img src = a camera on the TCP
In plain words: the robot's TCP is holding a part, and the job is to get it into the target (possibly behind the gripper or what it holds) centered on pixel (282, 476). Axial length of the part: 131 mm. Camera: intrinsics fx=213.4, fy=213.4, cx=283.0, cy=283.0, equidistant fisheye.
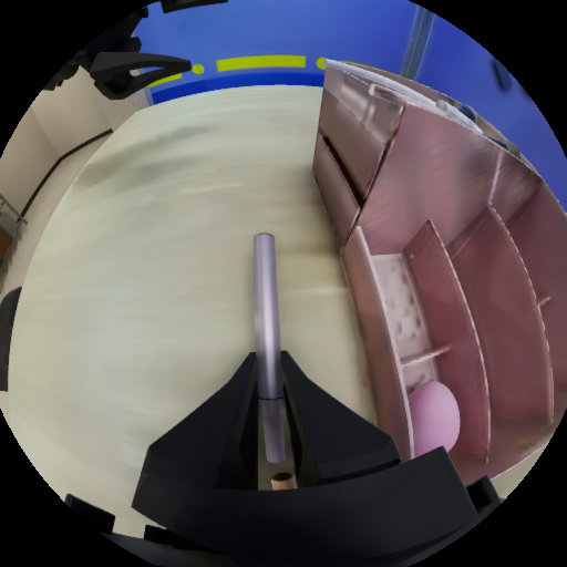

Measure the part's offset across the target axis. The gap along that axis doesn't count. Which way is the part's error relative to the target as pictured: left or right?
Left
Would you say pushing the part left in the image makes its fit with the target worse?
Yes
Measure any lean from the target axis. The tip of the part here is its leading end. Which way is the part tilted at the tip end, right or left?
Left
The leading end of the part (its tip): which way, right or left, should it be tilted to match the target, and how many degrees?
Right, 4°
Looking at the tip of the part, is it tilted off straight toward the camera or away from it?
Away
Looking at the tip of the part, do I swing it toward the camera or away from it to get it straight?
Toward
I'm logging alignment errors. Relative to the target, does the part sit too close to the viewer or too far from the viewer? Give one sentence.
It sits too close to the viewer.
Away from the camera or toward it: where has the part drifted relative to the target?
Toward it
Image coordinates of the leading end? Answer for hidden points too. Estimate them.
[276, 459]
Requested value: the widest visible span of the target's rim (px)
20
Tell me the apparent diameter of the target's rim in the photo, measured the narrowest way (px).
8
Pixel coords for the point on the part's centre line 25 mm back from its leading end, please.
[272, 418]
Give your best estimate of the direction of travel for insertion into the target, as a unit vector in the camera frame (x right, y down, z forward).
[0.14, 0.91, -0.40]
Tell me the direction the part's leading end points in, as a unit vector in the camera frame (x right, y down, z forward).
[0.07, 0.94, -0.34]
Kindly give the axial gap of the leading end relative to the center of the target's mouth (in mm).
13.8
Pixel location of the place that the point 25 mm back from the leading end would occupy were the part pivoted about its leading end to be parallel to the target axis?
[269, 418]
